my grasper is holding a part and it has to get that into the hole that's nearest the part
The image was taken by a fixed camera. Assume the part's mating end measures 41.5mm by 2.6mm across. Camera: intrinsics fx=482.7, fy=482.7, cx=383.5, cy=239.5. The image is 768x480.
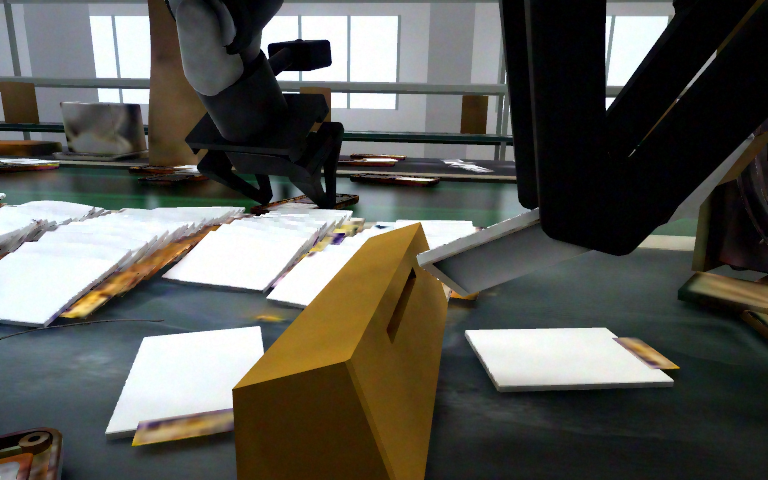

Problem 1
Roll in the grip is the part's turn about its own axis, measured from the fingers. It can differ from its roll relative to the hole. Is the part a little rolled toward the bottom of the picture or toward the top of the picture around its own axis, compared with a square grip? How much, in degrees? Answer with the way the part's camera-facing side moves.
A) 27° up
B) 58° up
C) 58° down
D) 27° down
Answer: A

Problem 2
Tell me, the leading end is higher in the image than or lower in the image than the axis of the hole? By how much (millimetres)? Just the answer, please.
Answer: 1.8 mm higher

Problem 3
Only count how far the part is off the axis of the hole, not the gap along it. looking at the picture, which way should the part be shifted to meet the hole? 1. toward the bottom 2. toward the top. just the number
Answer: 1

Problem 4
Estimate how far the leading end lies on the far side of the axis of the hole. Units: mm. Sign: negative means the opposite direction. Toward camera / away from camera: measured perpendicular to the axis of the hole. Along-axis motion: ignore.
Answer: -0.5

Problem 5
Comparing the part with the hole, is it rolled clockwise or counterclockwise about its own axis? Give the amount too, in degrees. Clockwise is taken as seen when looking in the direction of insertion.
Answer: 30° clockwise

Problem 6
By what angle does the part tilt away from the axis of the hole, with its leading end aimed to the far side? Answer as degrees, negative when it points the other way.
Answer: 1

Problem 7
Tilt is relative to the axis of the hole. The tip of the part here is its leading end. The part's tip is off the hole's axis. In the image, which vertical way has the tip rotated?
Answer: Down

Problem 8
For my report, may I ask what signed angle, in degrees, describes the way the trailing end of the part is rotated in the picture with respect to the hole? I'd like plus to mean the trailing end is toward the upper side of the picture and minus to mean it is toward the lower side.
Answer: +6°
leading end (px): (441, 280)
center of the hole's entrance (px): (404, 298)
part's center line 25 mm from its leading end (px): (549, 238)
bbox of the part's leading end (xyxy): [412, 256, 462, 297]
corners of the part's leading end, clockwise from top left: (412, 256), (459, 289), (462, 297), (416, 267)
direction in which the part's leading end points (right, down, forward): [-0.89, 0.38, 0.25]
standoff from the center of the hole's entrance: 9.6 mm
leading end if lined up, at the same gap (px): (444, 288)
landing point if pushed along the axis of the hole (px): (401, 291)
